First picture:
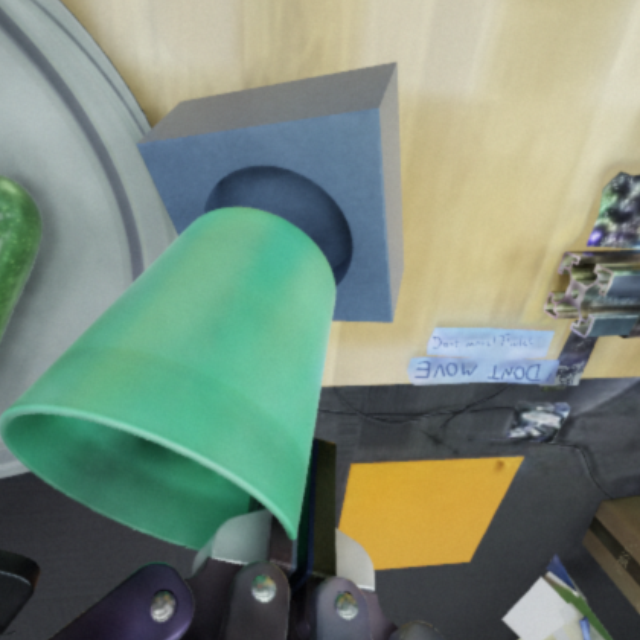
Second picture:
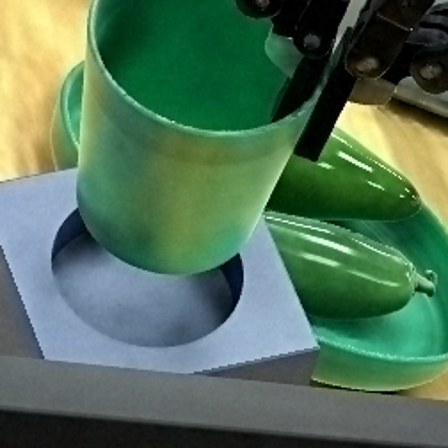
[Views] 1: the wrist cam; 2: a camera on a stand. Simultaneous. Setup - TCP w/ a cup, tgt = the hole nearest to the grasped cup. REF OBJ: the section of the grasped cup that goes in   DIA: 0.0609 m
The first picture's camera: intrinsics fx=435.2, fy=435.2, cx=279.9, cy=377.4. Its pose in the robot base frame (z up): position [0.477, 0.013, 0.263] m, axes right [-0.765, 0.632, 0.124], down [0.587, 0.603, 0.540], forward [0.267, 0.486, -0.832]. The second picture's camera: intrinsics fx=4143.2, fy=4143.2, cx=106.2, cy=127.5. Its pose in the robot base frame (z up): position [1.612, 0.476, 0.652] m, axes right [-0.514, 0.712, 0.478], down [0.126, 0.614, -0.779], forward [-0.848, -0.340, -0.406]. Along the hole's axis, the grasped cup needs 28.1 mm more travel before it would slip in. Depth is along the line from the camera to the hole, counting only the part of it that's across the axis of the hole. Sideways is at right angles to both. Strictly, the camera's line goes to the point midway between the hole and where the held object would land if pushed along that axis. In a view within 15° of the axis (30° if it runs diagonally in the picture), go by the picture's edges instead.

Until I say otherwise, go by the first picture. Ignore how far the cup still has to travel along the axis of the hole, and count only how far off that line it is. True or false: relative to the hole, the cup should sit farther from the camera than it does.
True

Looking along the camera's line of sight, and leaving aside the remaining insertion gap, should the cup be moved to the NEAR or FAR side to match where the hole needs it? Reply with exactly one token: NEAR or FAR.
FAR
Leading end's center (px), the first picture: [257, 279]
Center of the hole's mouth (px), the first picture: [275, 242]
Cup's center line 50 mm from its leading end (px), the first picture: [202, 389]
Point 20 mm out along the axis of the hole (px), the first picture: [259, 274]
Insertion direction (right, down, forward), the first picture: [0.29, -0.77, 0.57]
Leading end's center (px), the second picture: [165, 203]
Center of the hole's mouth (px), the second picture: [147, 266]
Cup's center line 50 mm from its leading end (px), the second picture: [191, 106]
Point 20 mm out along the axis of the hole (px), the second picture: [157, 230]
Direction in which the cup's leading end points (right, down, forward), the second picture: [-0.15, 0.60, 0.78]
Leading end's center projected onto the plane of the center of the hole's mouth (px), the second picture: [152, 255]
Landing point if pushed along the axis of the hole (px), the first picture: [280, 233]

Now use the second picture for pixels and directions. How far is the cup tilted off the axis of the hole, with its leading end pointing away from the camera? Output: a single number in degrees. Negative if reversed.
-0.4

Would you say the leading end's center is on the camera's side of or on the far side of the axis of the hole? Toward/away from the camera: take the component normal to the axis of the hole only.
Far side

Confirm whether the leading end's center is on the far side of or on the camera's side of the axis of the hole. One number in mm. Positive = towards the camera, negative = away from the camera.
-5.0
